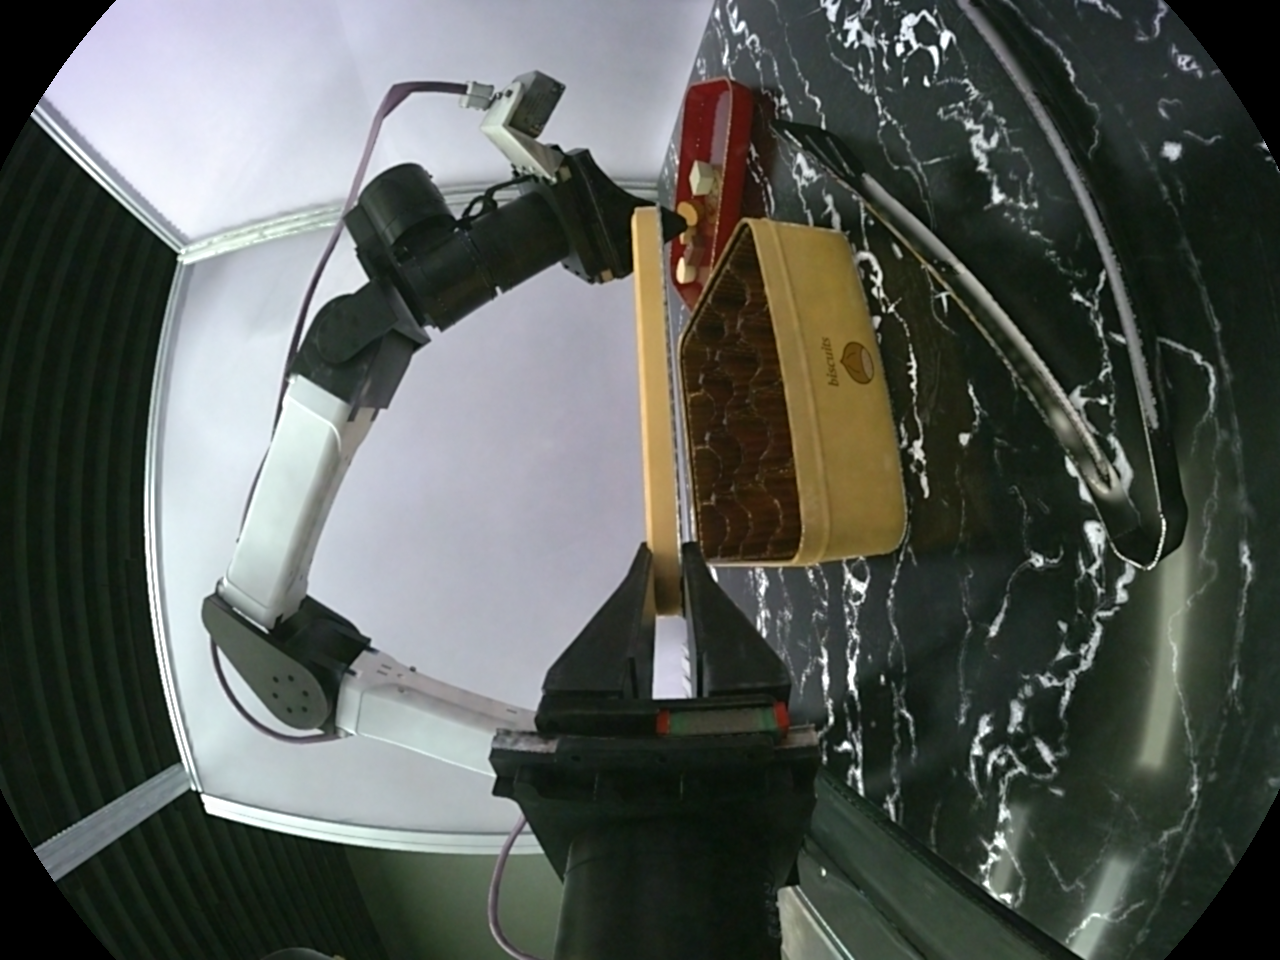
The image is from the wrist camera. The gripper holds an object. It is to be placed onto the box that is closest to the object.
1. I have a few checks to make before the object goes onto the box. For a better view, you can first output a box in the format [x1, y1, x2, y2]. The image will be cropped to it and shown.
[370, 140, 1100, 870]
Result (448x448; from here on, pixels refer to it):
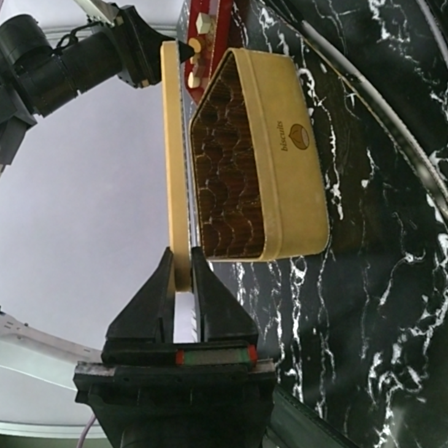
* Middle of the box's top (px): (215, 169)
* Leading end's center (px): (188, 176)
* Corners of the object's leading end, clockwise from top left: (177, 24), (185, 121), (193, 270), (194, 303)
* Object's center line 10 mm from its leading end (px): (177, 177)
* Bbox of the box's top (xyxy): [187, 37, 269, 261]
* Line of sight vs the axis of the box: 71°
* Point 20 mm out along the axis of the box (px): (196, 170)
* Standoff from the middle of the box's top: 33.2 mm
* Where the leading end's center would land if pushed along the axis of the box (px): (223, 176)
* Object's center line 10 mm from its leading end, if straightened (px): (177, 177)
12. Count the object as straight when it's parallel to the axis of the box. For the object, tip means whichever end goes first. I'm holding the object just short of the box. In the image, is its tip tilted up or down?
Up
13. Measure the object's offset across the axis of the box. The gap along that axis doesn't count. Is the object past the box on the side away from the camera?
No
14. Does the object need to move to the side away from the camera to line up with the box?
Yes
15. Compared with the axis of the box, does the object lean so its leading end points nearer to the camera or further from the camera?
Nearer
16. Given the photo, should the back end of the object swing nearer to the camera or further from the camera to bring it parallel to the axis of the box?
Nearer
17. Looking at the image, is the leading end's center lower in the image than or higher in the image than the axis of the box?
Lower
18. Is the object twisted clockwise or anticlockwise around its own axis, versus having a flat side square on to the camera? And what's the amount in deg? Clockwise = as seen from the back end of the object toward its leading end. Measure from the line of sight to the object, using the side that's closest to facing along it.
Anticlockwise, 12°
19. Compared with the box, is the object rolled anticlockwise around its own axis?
No
